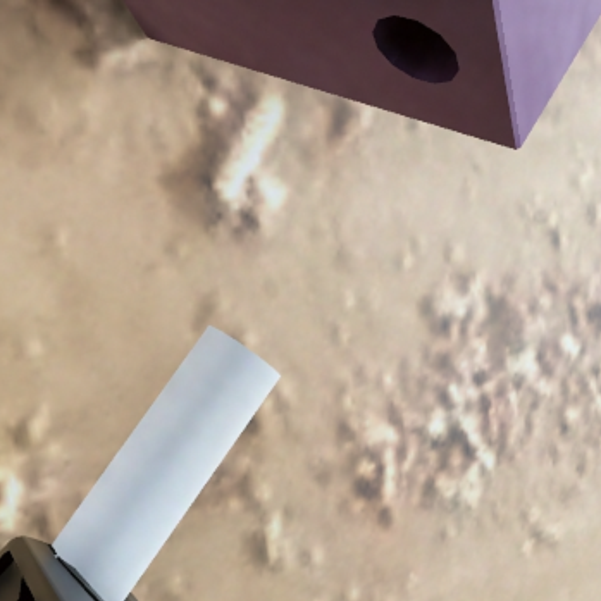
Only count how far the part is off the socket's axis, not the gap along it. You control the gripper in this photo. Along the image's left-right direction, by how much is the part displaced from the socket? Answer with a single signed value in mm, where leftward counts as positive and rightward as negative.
-1.8 mm
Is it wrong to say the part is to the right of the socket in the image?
No
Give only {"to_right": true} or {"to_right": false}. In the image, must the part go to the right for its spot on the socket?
{"to_right": false}
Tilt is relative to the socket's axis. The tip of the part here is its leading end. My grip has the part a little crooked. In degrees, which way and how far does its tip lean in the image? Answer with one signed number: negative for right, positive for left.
-3°
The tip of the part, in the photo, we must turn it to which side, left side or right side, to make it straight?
left
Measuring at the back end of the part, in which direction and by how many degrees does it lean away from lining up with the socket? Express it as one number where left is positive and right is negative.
+3°
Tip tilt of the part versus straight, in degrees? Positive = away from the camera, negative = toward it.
-3°
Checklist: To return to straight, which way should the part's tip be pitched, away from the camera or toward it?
The tip should be pitched 3° away from the camera.
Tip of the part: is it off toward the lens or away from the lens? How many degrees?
Toward the lens, 3°
